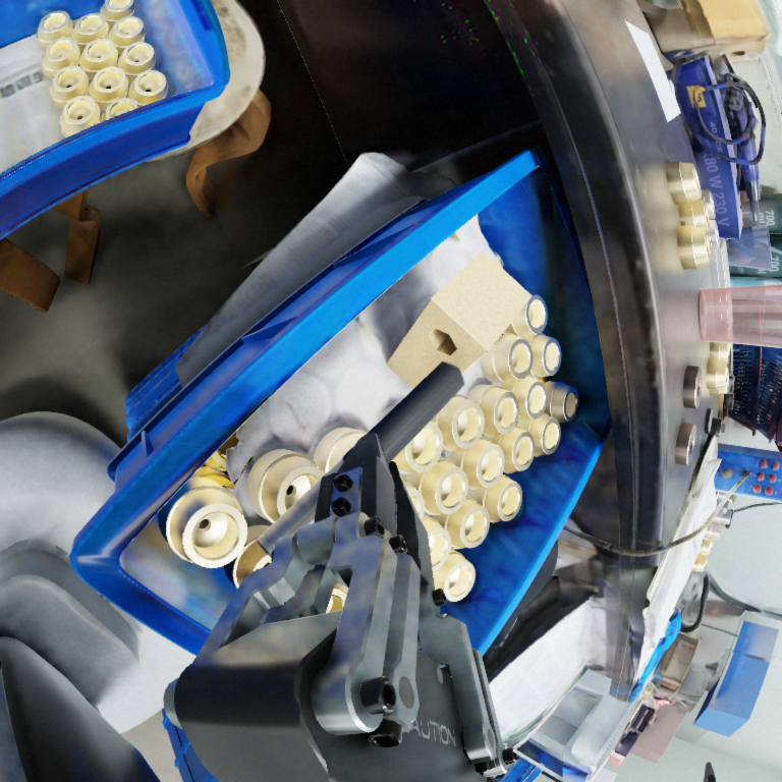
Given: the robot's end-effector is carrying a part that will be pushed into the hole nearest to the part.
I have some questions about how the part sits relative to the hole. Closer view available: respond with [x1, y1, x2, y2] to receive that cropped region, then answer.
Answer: [370, 290, 570, 490]
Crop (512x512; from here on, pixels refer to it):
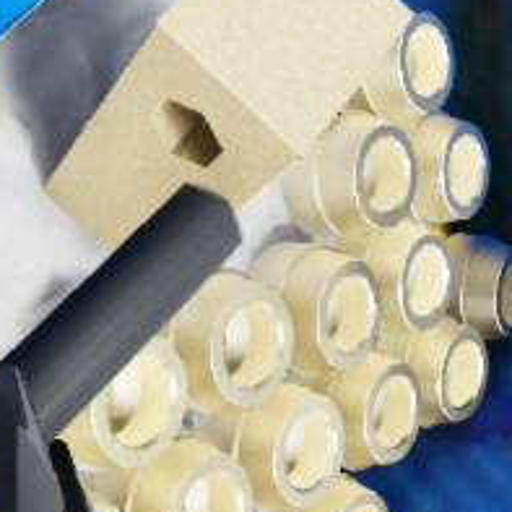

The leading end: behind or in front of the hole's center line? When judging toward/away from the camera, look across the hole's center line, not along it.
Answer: In front

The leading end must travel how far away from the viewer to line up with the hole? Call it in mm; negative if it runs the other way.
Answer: 9

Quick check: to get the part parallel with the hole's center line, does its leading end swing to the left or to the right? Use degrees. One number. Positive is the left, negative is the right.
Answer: 4
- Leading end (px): (211, 213)
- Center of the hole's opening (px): (185, 133)
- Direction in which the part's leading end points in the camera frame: [0.66, -0.62, 0.42]
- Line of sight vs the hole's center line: 56°
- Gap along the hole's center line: 16 mm
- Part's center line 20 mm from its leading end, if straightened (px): (147, 288)
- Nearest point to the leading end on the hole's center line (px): (139, 184)
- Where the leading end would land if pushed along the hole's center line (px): (257, 159)
